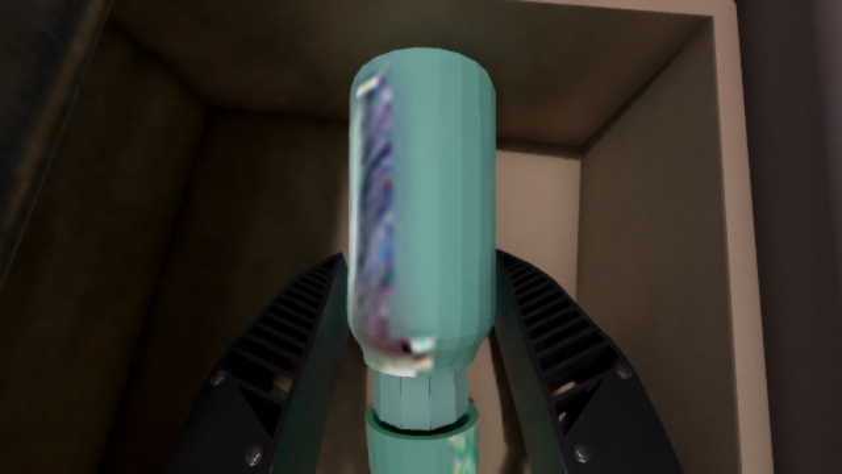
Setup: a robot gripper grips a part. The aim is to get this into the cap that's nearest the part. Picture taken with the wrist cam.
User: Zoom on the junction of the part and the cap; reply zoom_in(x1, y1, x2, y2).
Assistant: zoom_in(260, 44, 690, 474)
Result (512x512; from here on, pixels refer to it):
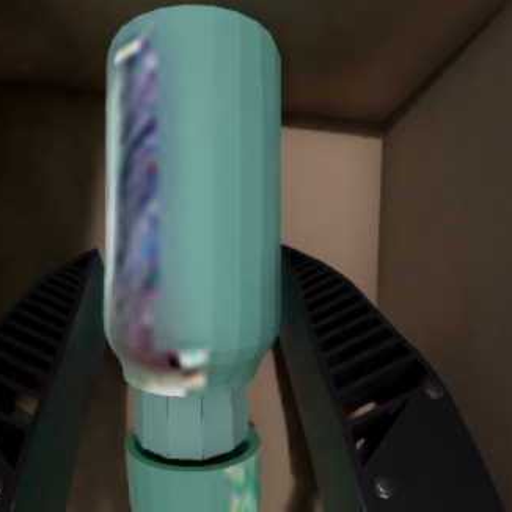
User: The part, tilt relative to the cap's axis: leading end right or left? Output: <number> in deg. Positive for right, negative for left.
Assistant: 0.7
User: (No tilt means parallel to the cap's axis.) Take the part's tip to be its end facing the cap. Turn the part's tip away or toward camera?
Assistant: toward
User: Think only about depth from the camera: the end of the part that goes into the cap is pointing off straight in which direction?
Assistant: Away from the camera
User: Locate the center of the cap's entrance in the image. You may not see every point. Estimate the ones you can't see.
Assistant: (192, 436)
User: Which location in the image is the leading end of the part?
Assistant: (191, 425)
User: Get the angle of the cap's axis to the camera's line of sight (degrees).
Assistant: 68.3°
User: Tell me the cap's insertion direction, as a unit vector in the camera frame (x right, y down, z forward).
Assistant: [0.01, 0.99, -0.16]
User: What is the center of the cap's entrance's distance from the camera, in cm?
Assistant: 12.1 cm
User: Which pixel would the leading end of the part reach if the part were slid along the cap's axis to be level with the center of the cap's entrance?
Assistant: (191, 436)
